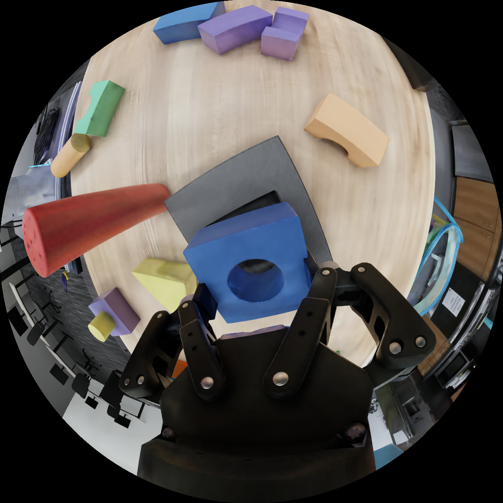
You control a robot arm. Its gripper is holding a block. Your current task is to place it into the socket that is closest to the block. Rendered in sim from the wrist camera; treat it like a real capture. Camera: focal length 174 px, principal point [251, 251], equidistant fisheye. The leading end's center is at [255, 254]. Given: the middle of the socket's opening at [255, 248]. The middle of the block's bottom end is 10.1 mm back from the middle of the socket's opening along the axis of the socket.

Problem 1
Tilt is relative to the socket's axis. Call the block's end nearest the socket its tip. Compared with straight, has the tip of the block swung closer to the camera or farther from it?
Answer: closer
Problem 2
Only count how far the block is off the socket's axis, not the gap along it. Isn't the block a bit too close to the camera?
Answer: No
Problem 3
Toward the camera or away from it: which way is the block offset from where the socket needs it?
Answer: Away
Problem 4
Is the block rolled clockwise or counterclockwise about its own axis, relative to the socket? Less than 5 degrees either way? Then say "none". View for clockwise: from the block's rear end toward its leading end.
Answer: clockwise
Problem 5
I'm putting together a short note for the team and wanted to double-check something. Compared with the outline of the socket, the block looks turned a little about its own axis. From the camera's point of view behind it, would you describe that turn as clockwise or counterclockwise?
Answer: Clockwise
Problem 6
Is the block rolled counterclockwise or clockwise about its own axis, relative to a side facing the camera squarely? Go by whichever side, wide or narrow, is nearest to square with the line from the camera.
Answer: counterclockwise
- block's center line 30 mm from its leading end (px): [255, 276]
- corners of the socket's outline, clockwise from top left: [196, 231], [276, 188], [310, 265], [239, 296]
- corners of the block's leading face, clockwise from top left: [197, 229], [288, 199], [305, 277], [231, 295]
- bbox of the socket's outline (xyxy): [196, 188, 310, 296]
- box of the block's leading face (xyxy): [197, 199, 305, 295]
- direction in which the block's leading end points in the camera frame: [0.02, -0.49, 0.87]
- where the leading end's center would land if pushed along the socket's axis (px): [255, 250]
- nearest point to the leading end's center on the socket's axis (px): [255, 253]
